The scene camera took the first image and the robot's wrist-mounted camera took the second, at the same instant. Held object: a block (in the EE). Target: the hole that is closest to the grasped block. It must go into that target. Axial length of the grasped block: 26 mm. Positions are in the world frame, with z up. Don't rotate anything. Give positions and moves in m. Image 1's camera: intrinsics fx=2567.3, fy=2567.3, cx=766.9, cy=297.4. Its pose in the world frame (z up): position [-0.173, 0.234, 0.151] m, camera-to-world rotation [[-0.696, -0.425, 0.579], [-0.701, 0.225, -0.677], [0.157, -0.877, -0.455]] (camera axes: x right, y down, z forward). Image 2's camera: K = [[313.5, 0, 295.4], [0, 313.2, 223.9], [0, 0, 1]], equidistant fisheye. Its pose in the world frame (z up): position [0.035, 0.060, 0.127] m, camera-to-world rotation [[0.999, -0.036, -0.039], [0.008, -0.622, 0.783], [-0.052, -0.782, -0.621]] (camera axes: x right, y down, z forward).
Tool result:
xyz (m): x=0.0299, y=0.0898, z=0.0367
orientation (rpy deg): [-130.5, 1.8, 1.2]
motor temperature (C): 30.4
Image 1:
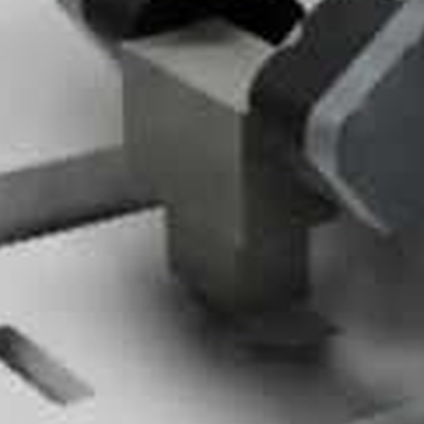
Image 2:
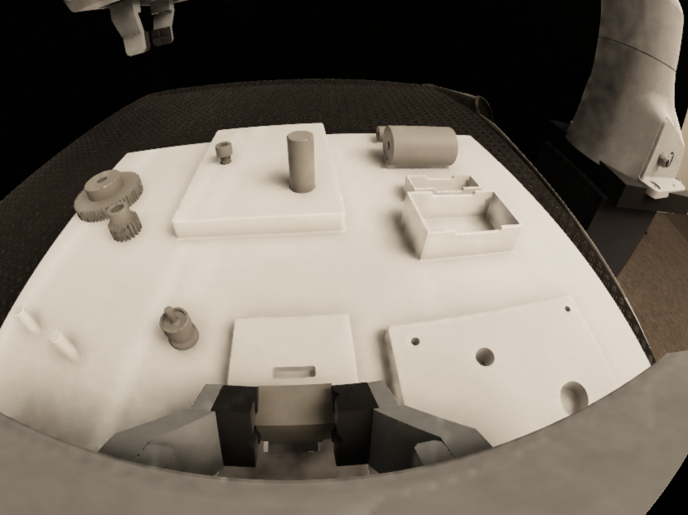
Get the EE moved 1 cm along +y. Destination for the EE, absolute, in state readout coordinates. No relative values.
x=0.0299, y=0.0998, z=0.0367
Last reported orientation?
[-130.5, 1.8, 1.2]
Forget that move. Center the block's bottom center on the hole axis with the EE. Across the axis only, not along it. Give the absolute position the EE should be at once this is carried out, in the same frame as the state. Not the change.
x=0.0278, y=0.0880, z=0.0367
